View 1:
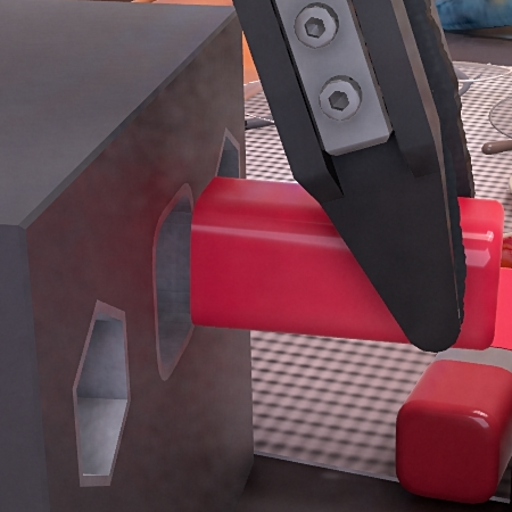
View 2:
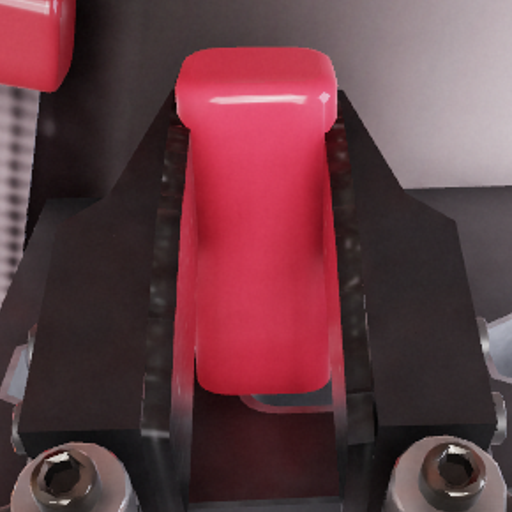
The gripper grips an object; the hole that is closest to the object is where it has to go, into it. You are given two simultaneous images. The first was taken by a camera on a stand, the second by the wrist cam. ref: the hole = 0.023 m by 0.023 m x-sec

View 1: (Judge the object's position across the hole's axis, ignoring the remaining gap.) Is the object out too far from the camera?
Yes

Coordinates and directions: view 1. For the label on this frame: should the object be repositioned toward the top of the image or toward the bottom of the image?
Bottom

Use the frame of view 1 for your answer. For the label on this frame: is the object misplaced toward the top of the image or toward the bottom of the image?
Top

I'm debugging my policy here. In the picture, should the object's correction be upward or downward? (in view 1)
Downward

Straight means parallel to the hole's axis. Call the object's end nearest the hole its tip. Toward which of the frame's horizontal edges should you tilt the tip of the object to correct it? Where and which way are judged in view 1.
Toward the bottom edge
